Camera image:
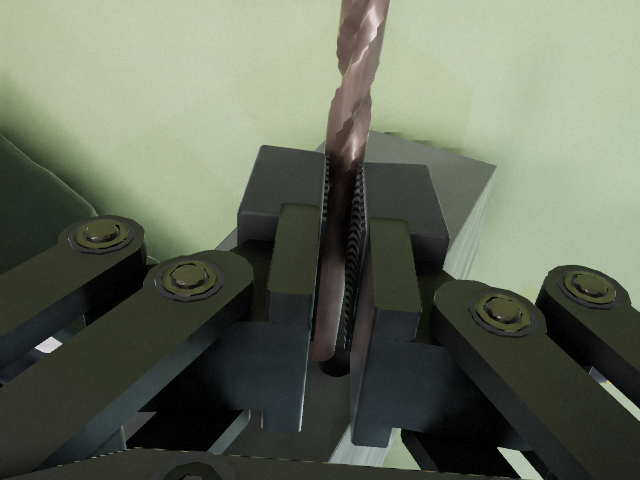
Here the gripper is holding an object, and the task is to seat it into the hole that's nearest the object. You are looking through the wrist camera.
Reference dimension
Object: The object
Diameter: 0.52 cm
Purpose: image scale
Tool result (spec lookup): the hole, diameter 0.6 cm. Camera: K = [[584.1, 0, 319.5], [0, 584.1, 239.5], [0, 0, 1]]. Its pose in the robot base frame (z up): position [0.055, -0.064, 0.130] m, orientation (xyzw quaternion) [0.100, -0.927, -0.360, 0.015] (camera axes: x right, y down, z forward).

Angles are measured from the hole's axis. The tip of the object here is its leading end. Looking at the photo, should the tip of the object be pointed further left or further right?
It should be pointed further right.
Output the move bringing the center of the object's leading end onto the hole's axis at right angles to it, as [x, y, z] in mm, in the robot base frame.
[-2.9, -0.6, 0.9]
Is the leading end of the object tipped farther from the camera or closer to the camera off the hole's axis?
closer
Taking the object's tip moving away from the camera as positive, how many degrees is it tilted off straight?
-8°
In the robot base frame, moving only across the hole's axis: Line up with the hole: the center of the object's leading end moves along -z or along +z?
+z
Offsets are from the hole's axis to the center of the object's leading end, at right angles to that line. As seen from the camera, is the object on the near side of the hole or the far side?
far
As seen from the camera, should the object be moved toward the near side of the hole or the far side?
near
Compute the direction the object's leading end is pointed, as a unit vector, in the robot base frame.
[-0.10, 0.99, 0.14]
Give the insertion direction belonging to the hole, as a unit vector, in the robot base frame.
[-0.20, 0.98, 0.00]
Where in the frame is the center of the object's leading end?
[318, 349]
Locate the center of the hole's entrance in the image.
[336, 361]
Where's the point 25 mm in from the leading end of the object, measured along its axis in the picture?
[336, 217]
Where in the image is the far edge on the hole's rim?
[336, 345]
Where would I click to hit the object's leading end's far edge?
[318, 337]
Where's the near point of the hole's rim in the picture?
[336, 377]
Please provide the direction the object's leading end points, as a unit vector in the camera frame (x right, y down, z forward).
[-0.10, 0.82, 0.56]
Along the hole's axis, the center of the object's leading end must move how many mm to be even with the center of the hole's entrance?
2 mm
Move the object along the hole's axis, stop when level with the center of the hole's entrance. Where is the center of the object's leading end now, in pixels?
[318, 356]
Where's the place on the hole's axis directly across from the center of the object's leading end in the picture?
[336, 354]
